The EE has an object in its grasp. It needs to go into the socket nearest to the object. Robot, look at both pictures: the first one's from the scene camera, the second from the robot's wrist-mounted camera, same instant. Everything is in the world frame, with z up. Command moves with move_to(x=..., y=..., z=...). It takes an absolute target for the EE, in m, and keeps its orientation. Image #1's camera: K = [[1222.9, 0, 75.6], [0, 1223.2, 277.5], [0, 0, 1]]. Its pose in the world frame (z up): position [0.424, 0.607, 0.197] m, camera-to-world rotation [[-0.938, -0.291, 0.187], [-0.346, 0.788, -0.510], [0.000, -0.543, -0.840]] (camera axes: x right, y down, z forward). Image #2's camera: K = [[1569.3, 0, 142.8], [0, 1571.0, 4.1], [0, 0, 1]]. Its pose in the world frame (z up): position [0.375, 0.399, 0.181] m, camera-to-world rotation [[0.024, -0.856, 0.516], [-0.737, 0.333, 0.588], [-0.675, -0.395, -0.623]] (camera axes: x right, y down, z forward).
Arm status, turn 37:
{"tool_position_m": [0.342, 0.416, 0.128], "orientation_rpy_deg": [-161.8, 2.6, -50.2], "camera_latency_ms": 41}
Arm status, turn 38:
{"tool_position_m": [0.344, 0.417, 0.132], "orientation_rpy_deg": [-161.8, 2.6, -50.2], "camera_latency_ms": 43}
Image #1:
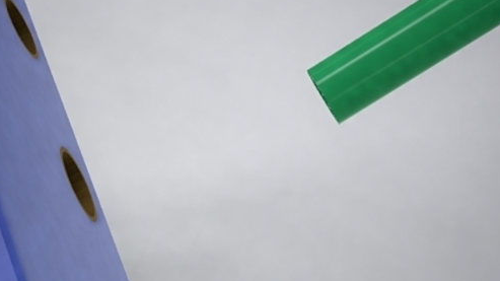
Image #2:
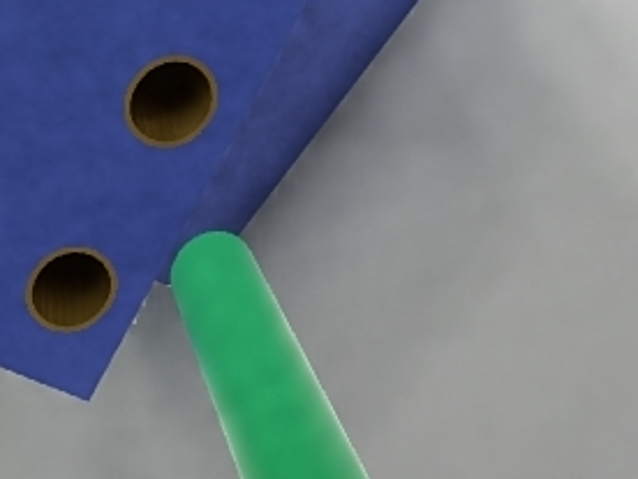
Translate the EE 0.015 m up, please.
move_to(x=0.344, y=0.417, z=0.147)
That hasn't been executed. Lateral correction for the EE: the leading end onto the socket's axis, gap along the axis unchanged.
move_to(x=0.346, y=0.416, z=0.135)
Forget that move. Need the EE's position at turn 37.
[0.342, 0.416, 0.128]
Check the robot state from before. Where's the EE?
[0.344, 0.417, 0.132]
